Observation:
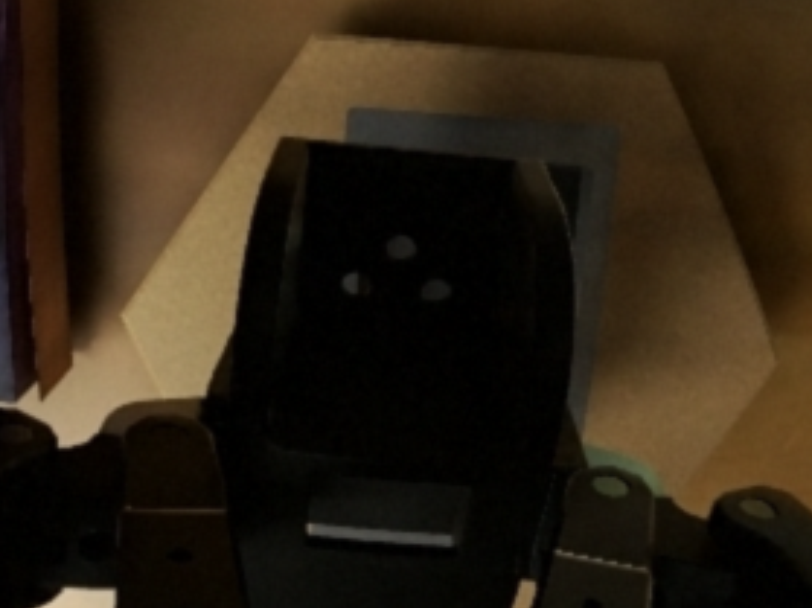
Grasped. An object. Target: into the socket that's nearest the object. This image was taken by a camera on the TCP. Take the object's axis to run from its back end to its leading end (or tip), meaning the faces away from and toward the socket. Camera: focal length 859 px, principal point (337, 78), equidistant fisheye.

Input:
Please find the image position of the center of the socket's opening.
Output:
(463, 351)
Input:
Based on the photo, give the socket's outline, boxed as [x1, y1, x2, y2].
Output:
[335, 149, 594, 526]
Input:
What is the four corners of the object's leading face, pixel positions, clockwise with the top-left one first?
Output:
(278, 133), (543, 158), (473, 529), (256, 508)
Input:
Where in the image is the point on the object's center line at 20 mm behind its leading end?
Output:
(384, 417)
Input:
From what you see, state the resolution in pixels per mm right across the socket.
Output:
4.6
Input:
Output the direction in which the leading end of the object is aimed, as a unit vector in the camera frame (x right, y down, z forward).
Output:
[0.07, -0.20, 0.98]
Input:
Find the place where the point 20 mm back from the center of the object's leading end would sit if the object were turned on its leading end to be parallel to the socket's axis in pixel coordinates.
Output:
(386, 392)
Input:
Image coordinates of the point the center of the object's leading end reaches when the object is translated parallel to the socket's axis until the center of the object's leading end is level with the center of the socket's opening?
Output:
(387, 318)
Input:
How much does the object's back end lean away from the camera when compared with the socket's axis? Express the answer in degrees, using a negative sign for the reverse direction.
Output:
13
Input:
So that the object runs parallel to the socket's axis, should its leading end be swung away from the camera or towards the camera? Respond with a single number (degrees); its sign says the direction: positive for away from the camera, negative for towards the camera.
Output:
13
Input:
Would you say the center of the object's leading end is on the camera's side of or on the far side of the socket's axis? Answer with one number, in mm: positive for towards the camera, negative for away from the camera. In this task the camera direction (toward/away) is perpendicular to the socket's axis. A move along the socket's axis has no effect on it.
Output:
10
